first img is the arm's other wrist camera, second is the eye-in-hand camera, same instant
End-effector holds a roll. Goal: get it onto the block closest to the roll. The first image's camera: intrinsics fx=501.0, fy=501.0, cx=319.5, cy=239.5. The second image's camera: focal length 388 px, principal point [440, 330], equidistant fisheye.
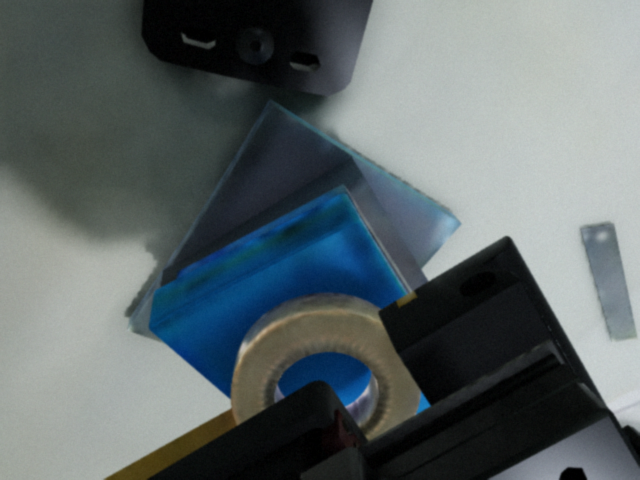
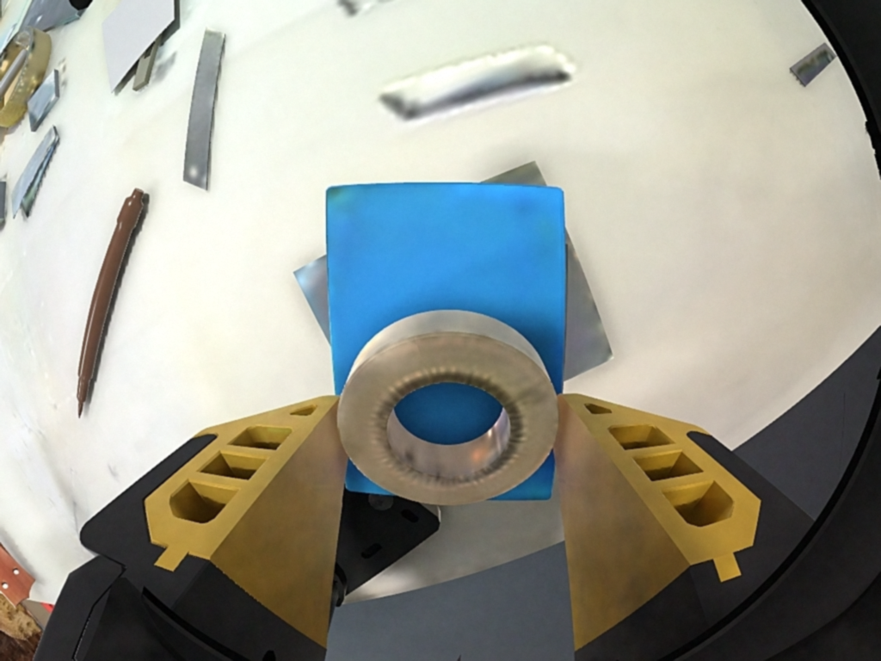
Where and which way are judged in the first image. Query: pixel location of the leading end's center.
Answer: [323, 372]

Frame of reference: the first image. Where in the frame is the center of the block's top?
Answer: [330, 369]

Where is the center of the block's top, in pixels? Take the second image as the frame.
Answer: [450, 362]

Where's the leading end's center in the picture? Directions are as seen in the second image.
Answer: [448, 403]

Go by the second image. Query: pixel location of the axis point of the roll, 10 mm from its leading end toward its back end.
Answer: [448, 427]

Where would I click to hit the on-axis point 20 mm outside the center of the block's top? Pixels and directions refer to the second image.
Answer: [452, 385]

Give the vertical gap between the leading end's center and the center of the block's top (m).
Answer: 0.008

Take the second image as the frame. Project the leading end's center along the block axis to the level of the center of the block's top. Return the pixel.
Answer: [447, 392]

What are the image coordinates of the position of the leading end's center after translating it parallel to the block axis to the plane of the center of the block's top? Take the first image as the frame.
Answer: [318, 352]

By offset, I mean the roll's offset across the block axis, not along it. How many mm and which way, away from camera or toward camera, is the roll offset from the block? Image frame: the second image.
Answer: 9 mm away from the camera.

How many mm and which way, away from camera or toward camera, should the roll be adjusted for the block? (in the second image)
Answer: 9 mm toward the camera.

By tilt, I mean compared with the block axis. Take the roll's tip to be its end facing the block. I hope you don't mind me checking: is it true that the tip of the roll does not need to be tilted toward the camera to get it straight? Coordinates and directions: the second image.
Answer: Yes

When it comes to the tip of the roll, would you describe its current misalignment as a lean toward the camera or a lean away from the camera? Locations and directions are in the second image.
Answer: Toward

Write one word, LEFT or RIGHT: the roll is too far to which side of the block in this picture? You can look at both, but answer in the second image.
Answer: LEFT

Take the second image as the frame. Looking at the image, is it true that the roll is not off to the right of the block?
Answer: Yes
